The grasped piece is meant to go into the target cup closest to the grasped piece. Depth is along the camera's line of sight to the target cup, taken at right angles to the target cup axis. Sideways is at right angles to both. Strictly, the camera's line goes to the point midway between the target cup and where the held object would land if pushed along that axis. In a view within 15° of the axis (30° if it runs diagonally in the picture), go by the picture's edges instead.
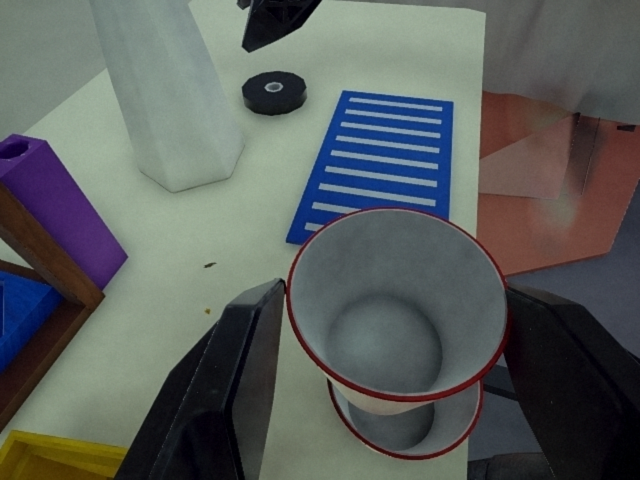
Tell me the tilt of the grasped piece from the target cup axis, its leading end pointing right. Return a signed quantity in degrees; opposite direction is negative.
1
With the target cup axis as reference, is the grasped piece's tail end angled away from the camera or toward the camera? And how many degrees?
1° toward
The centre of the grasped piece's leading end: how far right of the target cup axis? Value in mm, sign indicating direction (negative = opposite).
-8
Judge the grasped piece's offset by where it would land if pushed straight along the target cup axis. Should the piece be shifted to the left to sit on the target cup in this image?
No
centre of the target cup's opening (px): (403, 372)
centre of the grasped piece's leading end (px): (380, 361)
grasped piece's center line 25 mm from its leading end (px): (386, 330)
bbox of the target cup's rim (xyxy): [331, 308, 476, 453]
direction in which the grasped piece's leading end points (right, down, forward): [0.06, 0.62, 0.78]
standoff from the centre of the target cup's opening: 3 mm
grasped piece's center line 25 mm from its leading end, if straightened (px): (389, 329)
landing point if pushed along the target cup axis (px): (379, 365)
